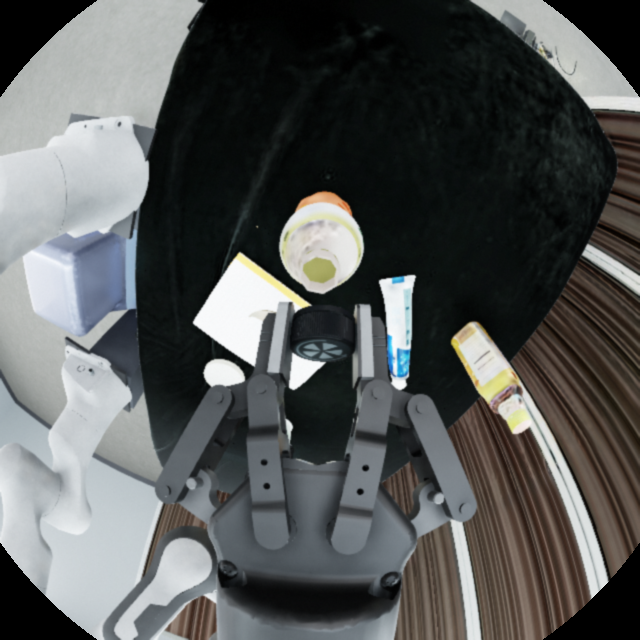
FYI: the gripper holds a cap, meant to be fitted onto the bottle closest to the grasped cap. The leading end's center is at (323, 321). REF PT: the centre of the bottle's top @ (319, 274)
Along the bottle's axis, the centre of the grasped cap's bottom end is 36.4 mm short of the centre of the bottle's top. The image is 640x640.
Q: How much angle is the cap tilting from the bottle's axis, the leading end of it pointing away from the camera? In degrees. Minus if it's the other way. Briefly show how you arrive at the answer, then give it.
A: Leading end at (323, 321)
10 mm back along its center line: (322, 339)
If it were straight, that would be at (323, 333)
The difference has a component of 8.0 px away from the camera
At about 1.7 px/mm, that's 8.0 / 1.7 = 4.7 mm
Its tail end leans asin(4.7 / 10) = 28° that way, so its leading end points toward the camera
Answer: -28
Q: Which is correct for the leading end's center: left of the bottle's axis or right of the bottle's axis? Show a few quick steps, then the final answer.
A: Leading end at (323, 321), bottle at (319, 274)
Gap along the axis ≈ 36.4 mm
Pushed straight on, it lands at (324, 289)
Its miss has a component of 5.9 px right
Scale that way ≈ 1.65 px/mm
Offset = 5.9 / 1.65 = 3.6 mm
Answer: Right
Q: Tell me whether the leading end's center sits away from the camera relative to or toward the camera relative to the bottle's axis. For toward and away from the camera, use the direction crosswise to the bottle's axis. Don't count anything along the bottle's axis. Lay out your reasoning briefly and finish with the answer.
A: Leading end at (323, 321), bottle at (319, 274)
Gap along the axis ≈ 36.4 mm
Pushed straight on, it lands at (324, 289)
Its miss has a component of 14.4 px away from the camera
Scale that way ≈ 1.49 px/mm
Offset = 14.4 / 1.49 = 9.7 mm
Answer: Away
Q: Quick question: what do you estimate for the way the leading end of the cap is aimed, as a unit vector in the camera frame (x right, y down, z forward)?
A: [0.05, -0.87, 0.49]
